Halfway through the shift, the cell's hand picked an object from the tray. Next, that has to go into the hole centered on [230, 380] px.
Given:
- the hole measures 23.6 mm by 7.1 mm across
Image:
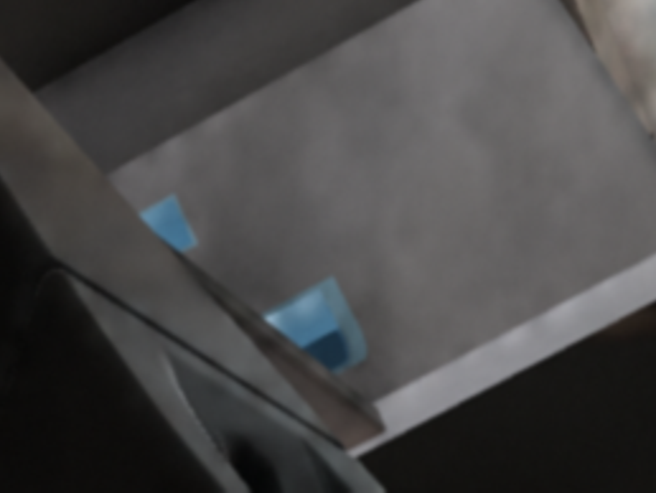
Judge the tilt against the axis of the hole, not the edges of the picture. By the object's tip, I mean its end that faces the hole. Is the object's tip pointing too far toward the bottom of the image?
Yes
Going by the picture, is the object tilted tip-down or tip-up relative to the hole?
tip-down
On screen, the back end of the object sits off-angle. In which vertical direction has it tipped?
Up
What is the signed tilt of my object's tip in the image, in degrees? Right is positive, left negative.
9.0°
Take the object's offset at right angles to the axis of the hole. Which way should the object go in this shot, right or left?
It should go left.
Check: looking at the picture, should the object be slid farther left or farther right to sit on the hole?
Farther left
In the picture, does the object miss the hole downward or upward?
It misses downward in the picture.
